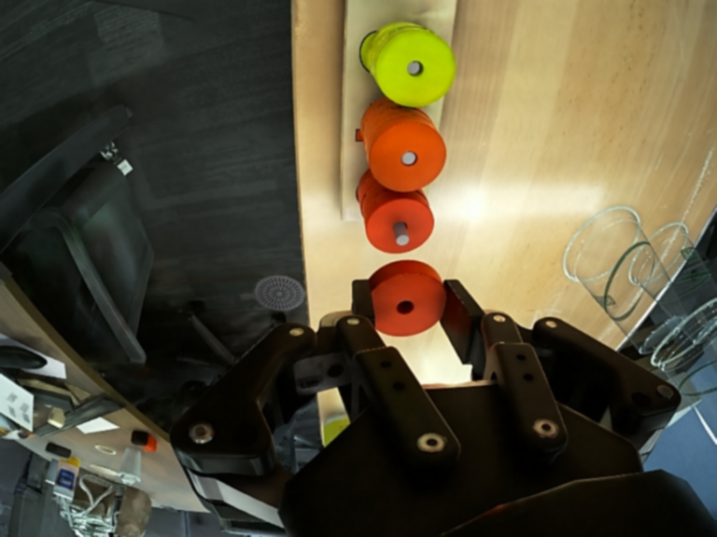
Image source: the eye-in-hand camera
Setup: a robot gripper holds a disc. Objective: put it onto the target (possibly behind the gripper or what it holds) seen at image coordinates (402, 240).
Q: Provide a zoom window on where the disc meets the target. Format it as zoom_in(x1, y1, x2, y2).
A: zoom_in(320, 230, 470, 380)
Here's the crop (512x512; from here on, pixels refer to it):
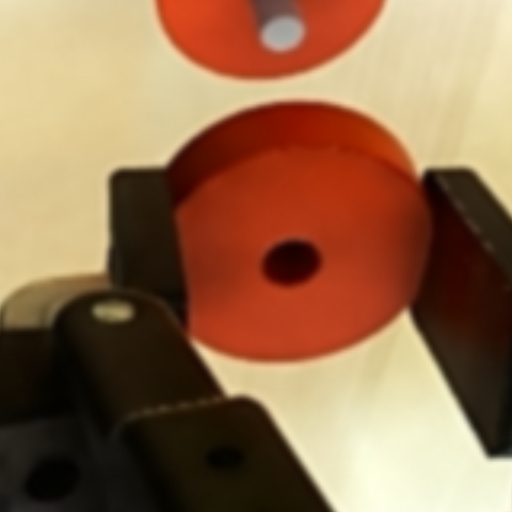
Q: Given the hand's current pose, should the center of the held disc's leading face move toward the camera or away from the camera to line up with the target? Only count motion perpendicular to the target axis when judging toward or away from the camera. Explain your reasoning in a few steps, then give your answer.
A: Leading end at (285, 214), target at (283, 34)
Gap along the axis ≈ 29.8 mm
Pushed straight on, it lands at (248, 69)
Its miss has a component of 24.1 px away from the camera
Scale that way ≈ 4.99 px/mm
Offset = 24.1 / 4.99 = 4.8 mm
Answer: Toward
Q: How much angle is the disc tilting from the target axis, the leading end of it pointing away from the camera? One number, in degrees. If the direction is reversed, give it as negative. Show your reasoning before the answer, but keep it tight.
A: If it were straight, the disc would be seen about 49° from end-on
It's seen about 39° from end-on
Its tail end leans 49 - 39 = 10° toward the camera, so its leading end points away from the camera
Answer: 10
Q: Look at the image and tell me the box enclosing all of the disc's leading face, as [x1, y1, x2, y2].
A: [147, 98, 419, 315]
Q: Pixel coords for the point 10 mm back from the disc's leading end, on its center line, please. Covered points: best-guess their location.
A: (296, 262)
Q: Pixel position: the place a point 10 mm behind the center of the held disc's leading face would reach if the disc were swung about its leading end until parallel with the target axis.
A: (299, 270)
